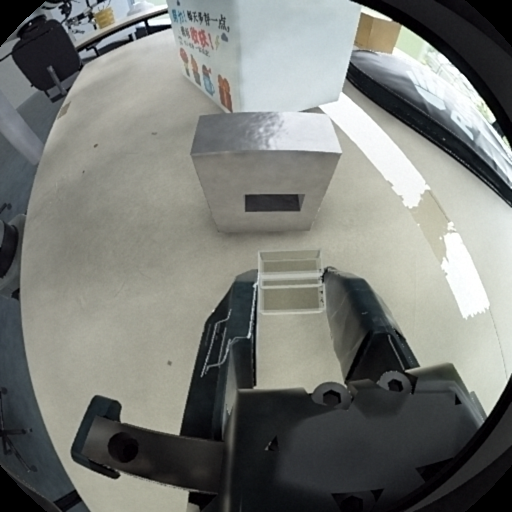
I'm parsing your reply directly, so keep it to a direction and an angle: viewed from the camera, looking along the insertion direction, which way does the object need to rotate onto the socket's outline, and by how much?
clockwise 6.9°

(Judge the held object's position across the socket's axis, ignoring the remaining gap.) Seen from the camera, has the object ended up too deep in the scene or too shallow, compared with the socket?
Too deep

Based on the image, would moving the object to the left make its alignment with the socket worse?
No

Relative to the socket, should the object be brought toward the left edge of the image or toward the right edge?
It should be brought toward the left edge.

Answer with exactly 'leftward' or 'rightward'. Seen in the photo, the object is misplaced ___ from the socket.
rightward

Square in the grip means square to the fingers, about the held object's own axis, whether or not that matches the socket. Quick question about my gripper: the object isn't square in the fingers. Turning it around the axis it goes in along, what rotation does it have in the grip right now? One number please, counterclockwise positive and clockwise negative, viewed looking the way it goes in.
7.3°

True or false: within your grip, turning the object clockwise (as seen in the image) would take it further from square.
False
